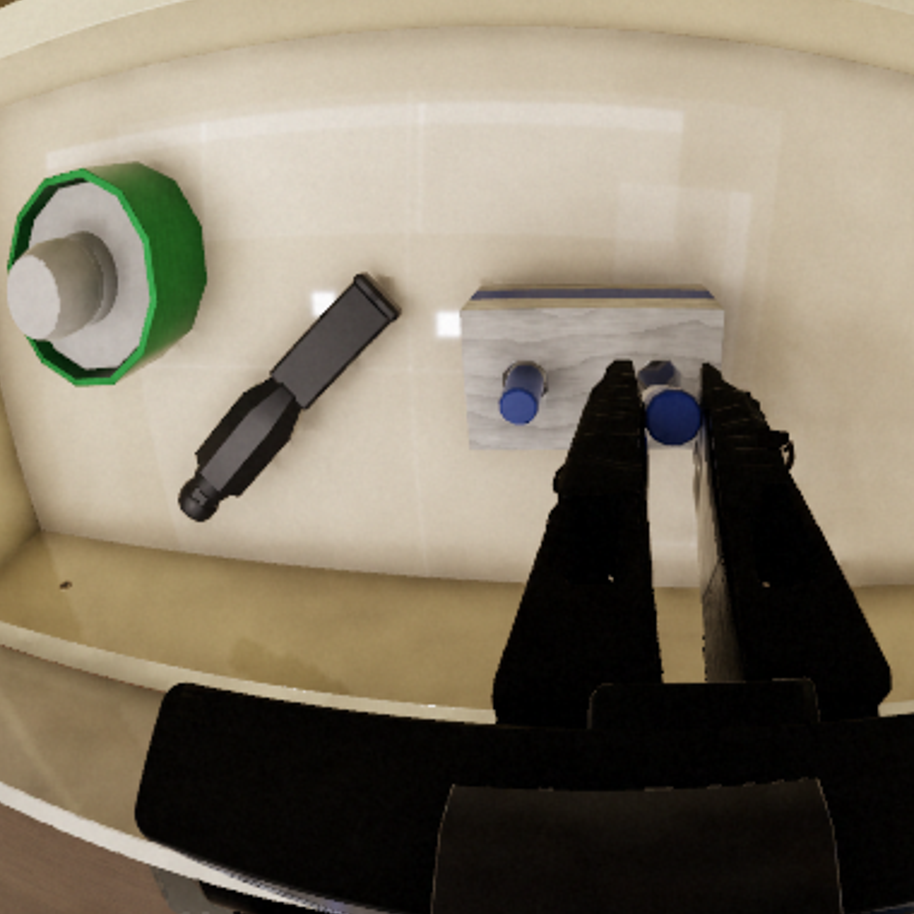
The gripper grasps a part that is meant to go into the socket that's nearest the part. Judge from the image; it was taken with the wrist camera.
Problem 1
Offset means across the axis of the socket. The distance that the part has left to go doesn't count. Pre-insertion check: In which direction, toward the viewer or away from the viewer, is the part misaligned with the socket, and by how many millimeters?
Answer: Toward the viewer, 1.0 mm
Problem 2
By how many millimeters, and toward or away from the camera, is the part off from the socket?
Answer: 1.0 mm toward the camera.
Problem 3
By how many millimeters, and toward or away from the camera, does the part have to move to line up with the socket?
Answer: 1.0 mm away from the camera.
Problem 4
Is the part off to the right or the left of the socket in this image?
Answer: The left
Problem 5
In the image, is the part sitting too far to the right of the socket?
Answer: No
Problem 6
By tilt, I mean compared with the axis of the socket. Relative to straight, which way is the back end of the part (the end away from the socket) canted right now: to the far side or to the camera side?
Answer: Camera side
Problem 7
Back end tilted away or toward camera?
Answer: toward
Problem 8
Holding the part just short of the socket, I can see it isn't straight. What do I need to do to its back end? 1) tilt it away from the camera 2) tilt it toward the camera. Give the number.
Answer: 1
